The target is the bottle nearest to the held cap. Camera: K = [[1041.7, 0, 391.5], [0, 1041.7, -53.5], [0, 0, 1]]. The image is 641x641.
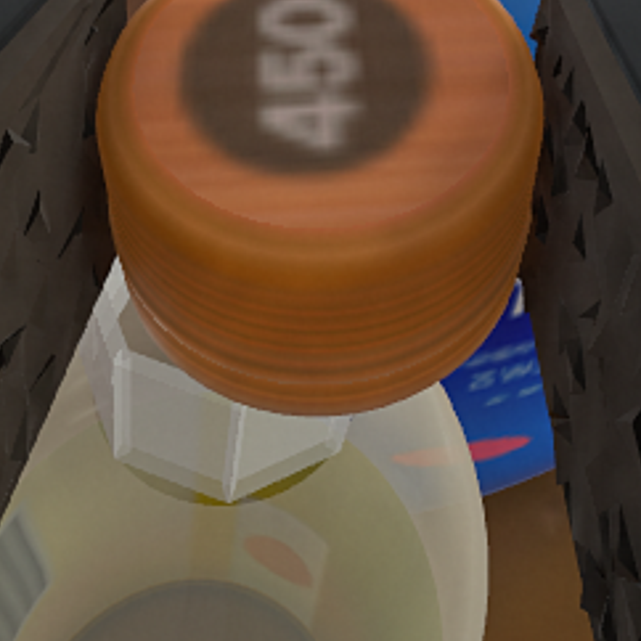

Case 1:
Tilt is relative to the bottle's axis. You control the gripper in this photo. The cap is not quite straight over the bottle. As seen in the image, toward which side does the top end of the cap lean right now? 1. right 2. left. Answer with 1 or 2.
2
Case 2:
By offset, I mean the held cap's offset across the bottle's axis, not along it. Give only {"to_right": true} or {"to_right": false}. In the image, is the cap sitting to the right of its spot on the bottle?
{"to_right": true}
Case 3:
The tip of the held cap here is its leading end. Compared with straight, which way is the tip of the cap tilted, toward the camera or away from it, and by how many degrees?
Away from the camera, 4°
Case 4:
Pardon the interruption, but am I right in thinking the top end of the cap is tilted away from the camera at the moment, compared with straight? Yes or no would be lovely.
No
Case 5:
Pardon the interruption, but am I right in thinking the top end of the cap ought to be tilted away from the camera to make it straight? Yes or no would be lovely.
Yes
